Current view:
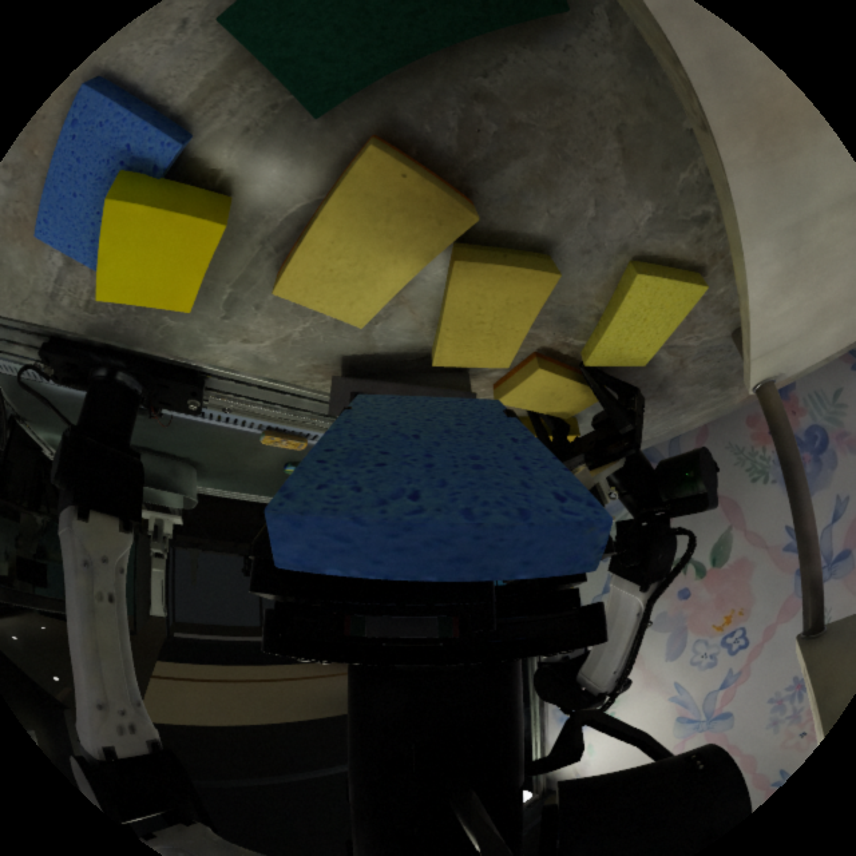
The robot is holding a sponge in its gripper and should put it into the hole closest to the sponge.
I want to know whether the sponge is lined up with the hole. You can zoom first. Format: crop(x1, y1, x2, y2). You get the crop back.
crop(220, 240, 620, 640)
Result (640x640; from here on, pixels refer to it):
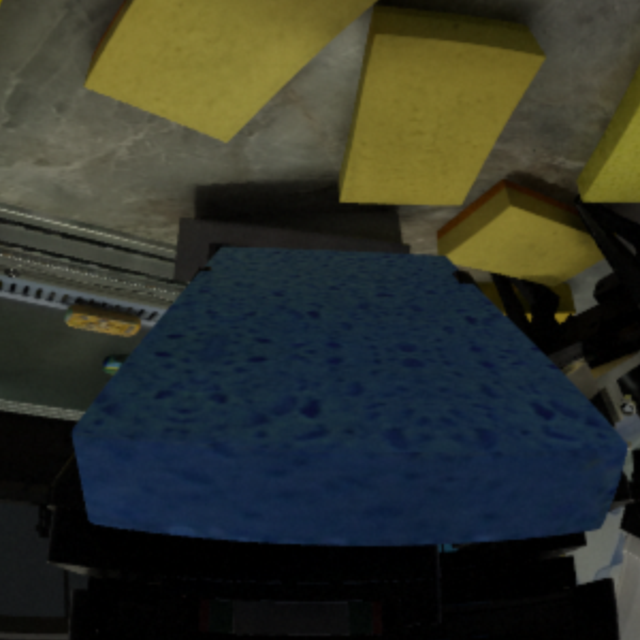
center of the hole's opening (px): [279, 266]
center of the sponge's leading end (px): [333, 272]
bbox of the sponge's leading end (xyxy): [220, 245, 447, 299]
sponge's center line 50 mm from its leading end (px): [338, 321]
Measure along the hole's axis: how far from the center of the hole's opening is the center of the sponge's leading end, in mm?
Can't tell exactly when looking along the axis: probably 86 to 116 mm. A side view would help.
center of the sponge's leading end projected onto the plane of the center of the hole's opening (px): [331, 261]
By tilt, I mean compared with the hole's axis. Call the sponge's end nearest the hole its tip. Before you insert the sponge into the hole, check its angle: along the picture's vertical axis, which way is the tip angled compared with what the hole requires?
Up
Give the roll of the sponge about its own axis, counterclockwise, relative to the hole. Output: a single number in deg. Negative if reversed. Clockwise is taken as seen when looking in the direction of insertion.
5
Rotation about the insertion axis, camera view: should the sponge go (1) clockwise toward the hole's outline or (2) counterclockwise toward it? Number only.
1
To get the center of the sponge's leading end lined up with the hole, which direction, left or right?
left
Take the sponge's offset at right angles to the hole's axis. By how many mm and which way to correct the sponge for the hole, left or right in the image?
27.7 mm left
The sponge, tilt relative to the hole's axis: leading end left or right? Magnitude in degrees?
left, 1 deg
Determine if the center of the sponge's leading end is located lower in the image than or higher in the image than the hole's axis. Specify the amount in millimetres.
higher, 2.7 mm
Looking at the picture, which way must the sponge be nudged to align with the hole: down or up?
Down
